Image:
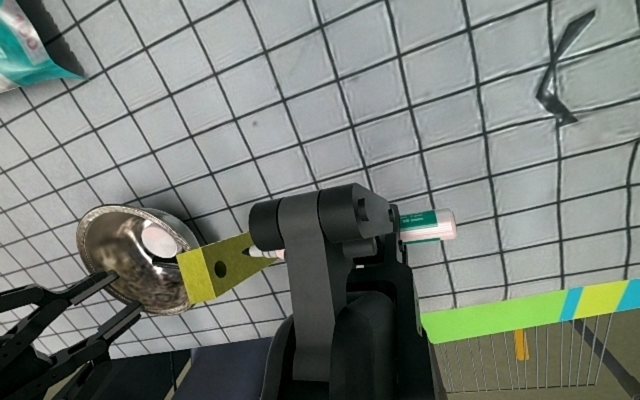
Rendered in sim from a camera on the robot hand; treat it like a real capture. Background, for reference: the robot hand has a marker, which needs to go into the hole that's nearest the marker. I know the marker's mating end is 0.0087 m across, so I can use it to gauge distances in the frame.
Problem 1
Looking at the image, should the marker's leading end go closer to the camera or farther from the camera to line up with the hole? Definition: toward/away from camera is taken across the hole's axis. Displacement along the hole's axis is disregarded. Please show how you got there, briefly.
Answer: Leading end at (242, 252), hole at (220, 269)
Gap along the axis ≈ 24.4 mm
Pushed straight in, it lands at (213, 260)
Its miss has a component of 5.0 px closer to the camera
Scale that way ≈ 0.98 px/mm
Offset = 5.0 / 0.98 = 5.1 mm
Answer: farther
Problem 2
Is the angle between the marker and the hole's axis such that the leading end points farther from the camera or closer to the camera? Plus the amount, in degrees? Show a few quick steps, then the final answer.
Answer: If it were straight, the marker would be seen about 55° from end-on
It's seen about 54° from end-on
Its tail end leans 55 - 54 = 1° closer to the camera, so its leading end points farther from the camera
Answer: 1 deg farther
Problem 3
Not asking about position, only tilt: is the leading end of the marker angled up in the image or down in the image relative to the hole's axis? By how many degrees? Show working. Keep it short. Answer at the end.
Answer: Leading end at (242, 252)
50 mm back along its center line: (309, 243)
If it were straight, that would be at (308, 233)
The difference has a component of 9.3 px down in the image
At about 1.62 px/mm, that's 9.3 / 1.62 = 5.7 mm
Its tail end leans asin(5.7 / 50) = 7° that way, so its leading end points up in the image
Answer: 7 deg up
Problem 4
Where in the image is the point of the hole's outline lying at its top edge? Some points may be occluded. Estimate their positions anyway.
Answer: (218, 260)
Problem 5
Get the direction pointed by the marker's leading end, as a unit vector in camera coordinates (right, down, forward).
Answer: [-0.93, 0.18, 0.33]
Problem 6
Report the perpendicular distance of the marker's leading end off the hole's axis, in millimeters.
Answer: 8.6
